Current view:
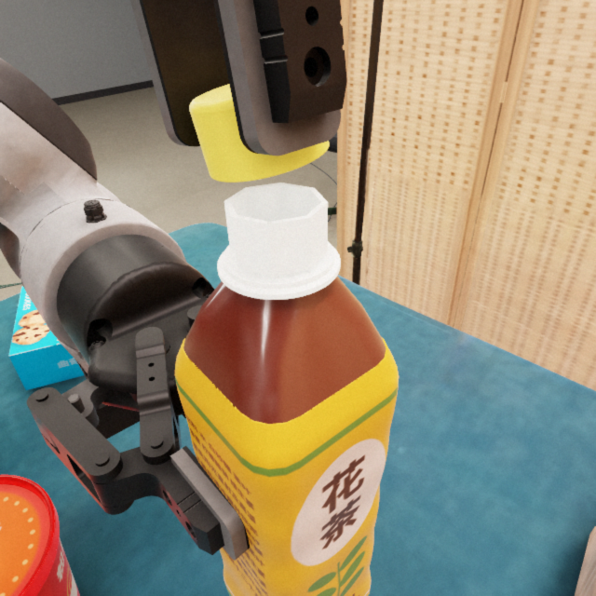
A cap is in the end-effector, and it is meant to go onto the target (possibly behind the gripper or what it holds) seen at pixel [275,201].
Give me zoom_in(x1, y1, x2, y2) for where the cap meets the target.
zoom_in(170, 60, 390, 280)
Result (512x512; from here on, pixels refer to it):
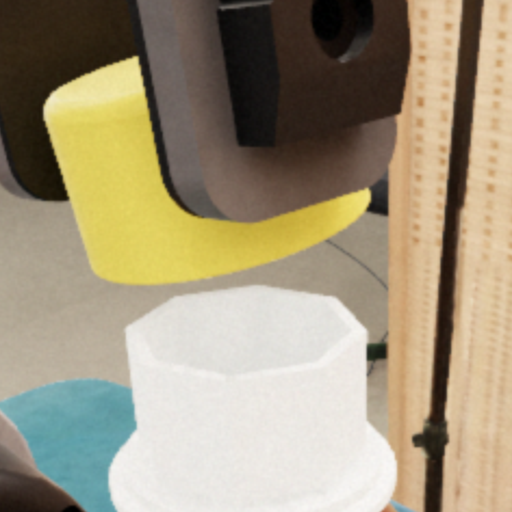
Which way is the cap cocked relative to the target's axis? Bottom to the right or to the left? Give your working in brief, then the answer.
Bottom at (229,229)
10 mm back along its center line: (205,135)
If it were straight, that would be at (224,133)
The difference has a component of 18.5 px to the left
At about 9.69 px/mm, that's 18.5 / 9.69 = 1.9 mm
Its tail end leans asin(1.9 / 10) = 11° that way, so its bottom points to the right
=> Right
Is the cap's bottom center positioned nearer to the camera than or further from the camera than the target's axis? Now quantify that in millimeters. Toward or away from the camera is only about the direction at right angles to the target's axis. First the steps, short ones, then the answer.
Bottom at (229,229), target at (245,328)
Gap along the axis ≈ 7.9 mm
Pushed straight on, it lands at (234,298)
Its miss has a component of 30.7 px further from the camera
Scale that way ≈ 3.48 px/mm
Offset = 30.7 / 3.48 = 8.8 mm
=> Further, 8.8 mm
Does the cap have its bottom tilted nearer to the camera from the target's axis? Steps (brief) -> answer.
Bottom at (229,229)
10 mm back along its center line: (205,135)
If it were straight, that would be at (224,133)
The difference has a component of 0.9 px further from the camera
At about 2.36 px/mm, that's 0.9 / 2.36 = 0.4 mm
Its tail end leans asin(0.4 / 10) = 2° that way, so its bottom points nearer to the camera
=> Yes
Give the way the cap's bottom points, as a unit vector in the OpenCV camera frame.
[0.22, 0.82, 0.53]
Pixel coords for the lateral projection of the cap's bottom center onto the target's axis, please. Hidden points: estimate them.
(241,256)
